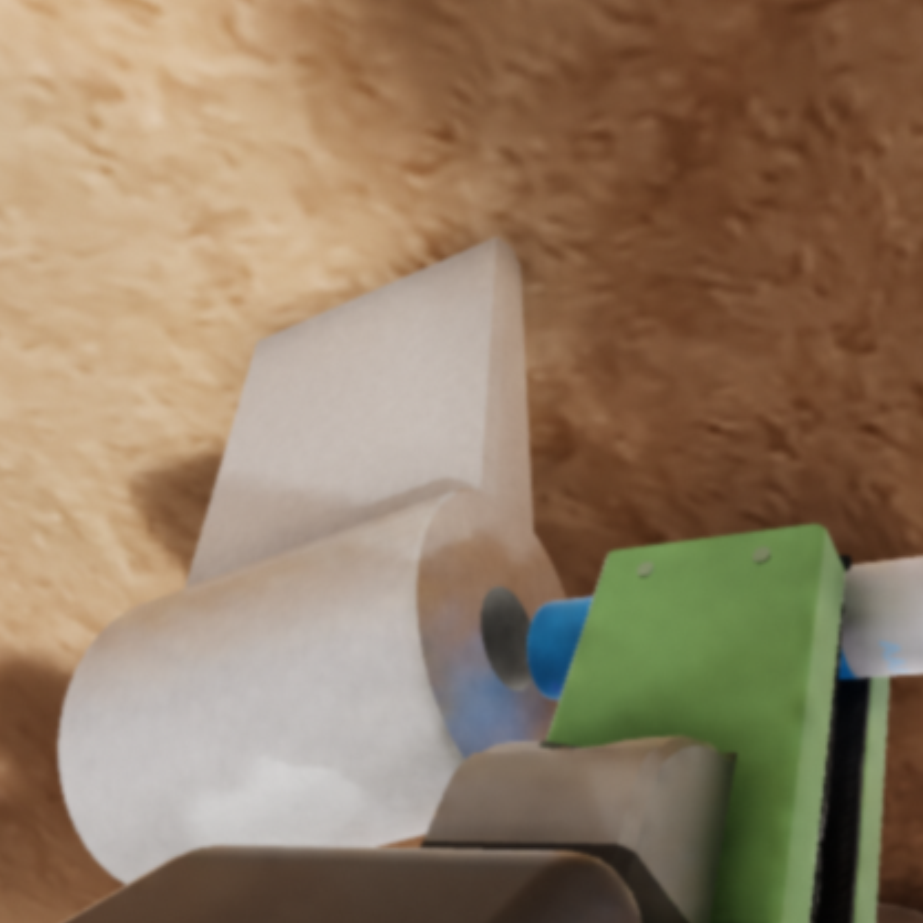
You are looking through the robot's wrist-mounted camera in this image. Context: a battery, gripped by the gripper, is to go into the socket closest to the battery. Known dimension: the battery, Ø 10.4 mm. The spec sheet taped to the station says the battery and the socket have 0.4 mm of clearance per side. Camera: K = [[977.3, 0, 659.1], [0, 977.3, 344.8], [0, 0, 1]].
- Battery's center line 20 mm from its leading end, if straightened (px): (707, 601)
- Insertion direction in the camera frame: [-0.90, 0.35, 0.27]
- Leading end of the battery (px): (542, 651)
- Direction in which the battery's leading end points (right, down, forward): [-0.89, 0.21, 0.40]

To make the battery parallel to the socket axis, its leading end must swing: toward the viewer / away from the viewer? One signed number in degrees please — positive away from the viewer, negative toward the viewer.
-6
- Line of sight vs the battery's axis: 57°
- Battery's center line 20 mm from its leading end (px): (708, 635)
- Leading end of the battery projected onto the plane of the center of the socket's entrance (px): (530, 654)

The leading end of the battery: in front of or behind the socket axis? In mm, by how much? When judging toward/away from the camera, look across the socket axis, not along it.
4 mm behind
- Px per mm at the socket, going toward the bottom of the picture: 9.6
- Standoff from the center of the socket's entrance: 2 mm
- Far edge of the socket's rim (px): (532, 630)
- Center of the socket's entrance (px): (509, 637)
